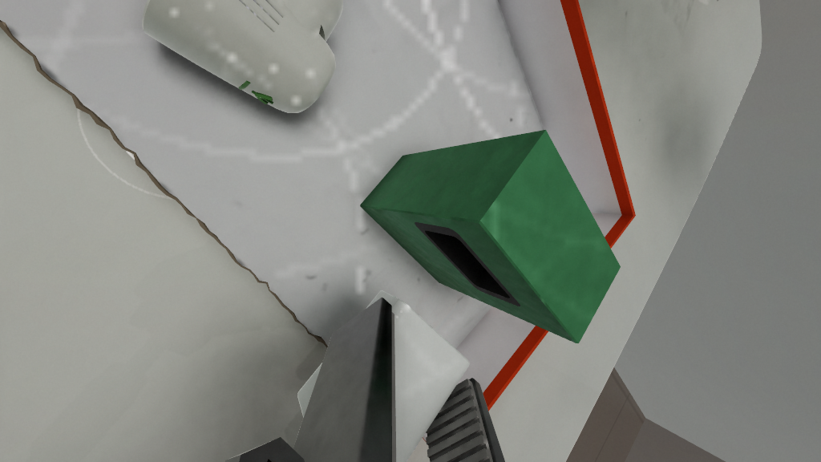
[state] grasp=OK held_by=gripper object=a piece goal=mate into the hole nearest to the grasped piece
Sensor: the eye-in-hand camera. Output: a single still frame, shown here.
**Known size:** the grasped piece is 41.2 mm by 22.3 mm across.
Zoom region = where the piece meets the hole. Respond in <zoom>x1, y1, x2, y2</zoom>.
<zoom>350, 200, 560, 410</zoom>
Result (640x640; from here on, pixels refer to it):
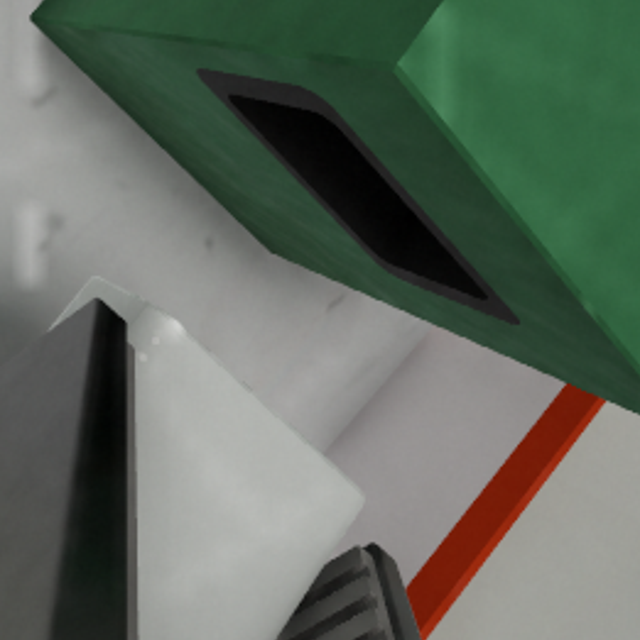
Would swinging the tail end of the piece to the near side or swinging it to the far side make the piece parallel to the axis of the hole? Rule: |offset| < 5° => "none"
none
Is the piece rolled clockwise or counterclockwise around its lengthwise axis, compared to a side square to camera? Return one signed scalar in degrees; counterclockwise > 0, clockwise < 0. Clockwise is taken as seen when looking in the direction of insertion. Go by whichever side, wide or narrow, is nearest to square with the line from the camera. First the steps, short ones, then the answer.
Across its leading end, its midline runs from (123, 285) to (326, 469)
Square to the camera, that would run from (106, 284) to (363, 488)
So it's rolled about 34° clockwise
So: -34
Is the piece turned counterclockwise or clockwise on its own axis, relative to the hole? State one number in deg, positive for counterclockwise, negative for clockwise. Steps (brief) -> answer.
Across its leading end, its midline runs from (123, 285) to (326, 469)
Matched to the hole, that would run from (131, 289) to (316, 463)
So it's rolled about 6° counterclockwise
So: +6
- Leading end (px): (230, 382)
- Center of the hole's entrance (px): (357, 198)
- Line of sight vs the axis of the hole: 74°
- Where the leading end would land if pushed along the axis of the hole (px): (361, 196)
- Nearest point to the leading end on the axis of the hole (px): (228, 381)
